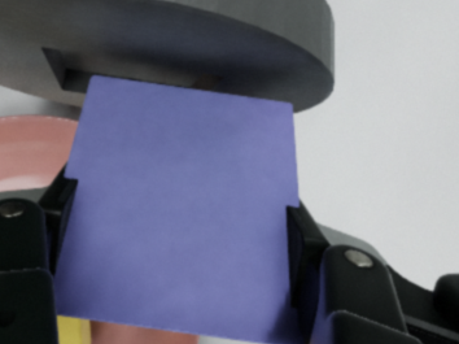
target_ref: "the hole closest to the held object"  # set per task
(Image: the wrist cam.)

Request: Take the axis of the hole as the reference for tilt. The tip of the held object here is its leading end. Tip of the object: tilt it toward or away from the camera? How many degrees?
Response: Toward, 17°
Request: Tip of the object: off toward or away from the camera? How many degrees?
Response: Away, 17°
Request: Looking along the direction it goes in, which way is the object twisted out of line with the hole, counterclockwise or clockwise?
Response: It's twisted 7° counterclockwise out of line.
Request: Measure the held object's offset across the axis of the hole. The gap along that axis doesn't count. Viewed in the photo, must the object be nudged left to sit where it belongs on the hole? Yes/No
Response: Yes
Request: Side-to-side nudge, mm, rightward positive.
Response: -21.4 mm
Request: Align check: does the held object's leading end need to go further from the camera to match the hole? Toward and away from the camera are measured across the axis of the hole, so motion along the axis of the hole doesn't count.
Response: Yes
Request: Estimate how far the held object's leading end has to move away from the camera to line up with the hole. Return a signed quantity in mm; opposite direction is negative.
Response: 14.0
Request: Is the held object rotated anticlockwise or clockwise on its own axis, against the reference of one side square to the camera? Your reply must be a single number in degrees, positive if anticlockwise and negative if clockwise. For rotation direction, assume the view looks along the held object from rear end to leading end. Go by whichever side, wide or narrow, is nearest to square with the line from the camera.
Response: -4
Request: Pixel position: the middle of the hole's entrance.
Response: (130, 84)
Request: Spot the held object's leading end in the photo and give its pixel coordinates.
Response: (181, 130)
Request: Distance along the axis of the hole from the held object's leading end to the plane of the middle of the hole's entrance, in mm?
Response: 17.8 mm
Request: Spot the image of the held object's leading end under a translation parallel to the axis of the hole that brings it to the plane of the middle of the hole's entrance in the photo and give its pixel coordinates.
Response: (186, 82)
